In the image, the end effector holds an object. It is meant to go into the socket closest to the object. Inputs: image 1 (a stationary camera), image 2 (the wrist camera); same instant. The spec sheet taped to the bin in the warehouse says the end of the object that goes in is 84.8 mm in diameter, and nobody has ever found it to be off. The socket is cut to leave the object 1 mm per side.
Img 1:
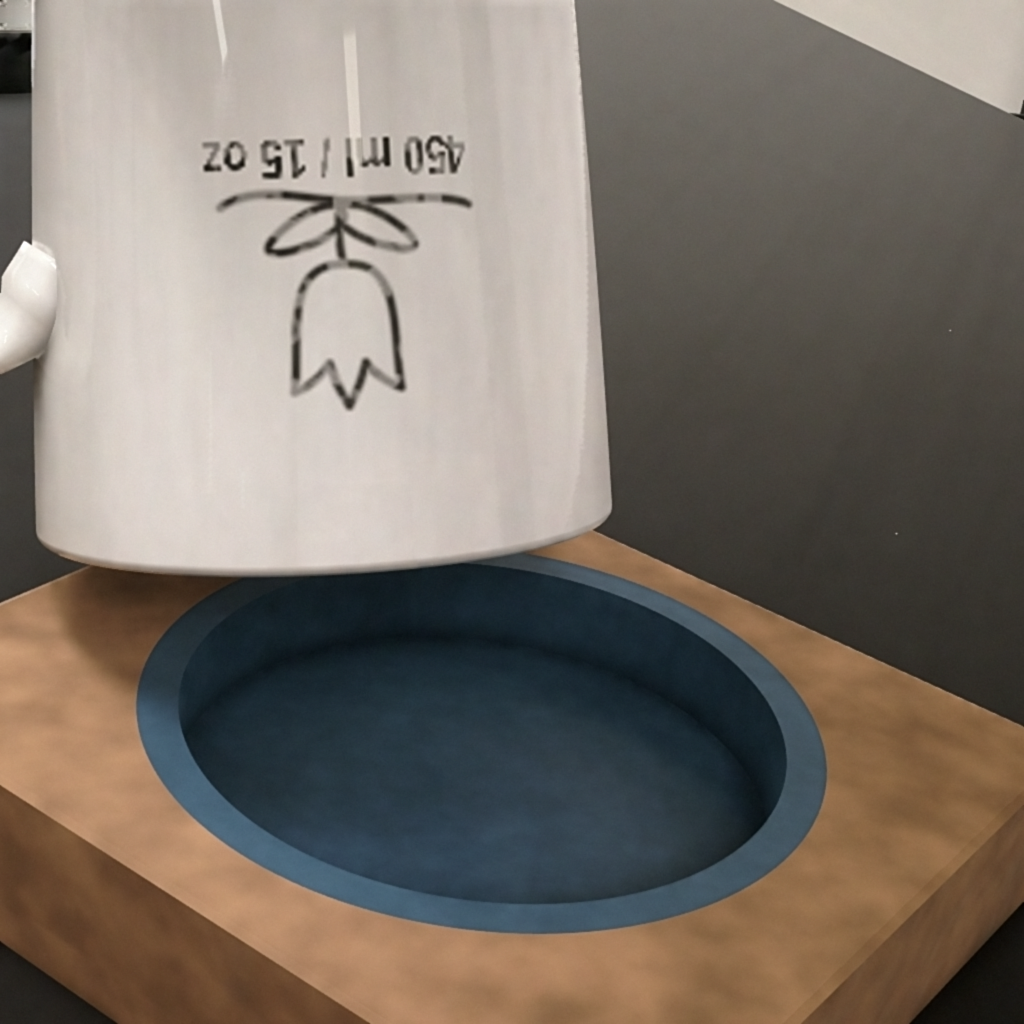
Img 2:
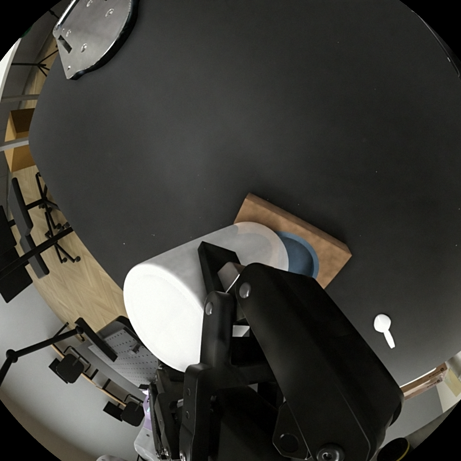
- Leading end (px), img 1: (328, 522)
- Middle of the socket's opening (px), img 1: (485, 711)
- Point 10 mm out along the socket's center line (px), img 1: (494, 652)
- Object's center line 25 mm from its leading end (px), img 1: (320, 355)
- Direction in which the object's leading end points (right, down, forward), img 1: [0.03, 0.98, 0.17]
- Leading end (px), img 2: (248, 261)
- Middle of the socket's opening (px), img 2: (276, 270)
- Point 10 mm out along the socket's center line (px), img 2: (276, 275)
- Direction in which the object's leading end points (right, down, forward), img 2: [0.44, -0.13, 0.89]
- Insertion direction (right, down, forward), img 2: [0.24, -0.41, 0.88]
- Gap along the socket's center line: 14.8 mm
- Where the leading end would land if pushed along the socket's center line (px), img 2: (251, 254)
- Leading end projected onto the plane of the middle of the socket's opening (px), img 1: (319, 607)
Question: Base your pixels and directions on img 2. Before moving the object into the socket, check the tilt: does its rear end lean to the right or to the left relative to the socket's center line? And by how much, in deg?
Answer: 13° left
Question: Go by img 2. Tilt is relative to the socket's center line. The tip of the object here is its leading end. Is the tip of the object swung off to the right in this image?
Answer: Yes.
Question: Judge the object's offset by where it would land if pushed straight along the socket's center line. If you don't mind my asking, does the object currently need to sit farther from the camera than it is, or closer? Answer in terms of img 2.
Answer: farther
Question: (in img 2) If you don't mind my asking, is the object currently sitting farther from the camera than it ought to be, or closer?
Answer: closer
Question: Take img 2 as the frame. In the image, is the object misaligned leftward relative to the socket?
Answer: Yes
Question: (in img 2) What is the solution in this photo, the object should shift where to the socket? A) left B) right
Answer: B
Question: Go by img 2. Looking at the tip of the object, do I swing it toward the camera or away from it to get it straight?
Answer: Toward
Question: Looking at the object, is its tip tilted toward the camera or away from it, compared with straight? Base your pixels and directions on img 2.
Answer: away
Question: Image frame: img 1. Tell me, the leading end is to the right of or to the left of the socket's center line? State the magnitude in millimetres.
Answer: 26.0 mm left
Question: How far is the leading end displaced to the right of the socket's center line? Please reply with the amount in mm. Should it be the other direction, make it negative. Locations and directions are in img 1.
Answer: -26.0
